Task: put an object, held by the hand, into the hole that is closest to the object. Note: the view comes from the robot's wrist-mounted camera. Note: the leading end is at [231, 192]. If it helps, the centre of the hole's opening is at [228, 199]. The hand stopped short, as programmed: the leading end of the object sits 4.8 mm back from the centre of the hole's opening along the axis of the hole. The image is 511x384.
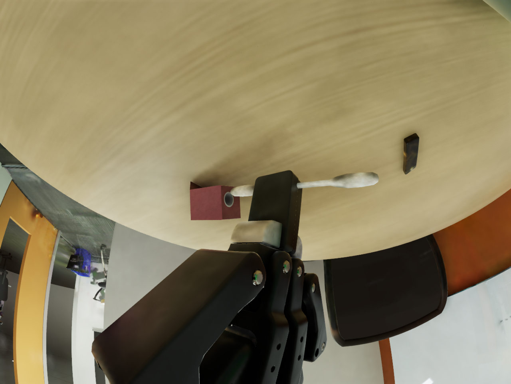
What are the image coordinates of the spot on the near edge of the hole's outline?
[224, 199]

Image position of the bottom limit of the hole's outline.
[229, 205]

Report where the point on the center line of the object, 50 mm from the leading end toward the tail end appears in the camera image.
[310, 184]

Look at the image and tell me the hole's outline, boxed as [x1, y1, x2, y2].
[224, 193, 232, 205]

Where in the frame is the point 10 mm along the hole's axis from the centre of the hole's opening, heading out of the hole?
[242, 198]

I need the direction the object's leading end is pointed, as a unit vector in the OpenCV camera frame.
[-0.78, 0.07, 0.62]

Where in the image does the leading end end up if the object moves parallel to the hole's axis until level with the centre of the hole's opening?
[225, 192]

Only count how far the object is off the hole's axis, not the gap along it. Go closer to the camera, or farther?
Farther.

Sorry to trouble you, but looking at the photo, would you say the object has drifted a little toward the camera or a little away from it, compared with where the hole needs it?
toward

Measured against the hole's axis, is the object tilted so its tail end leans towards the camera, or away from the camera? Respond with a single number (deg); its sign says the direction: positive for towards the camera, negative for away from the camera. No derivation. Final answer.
+6

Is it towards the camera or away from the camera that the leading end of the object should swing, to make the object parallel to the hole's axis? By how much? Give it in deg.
Towards, 6°
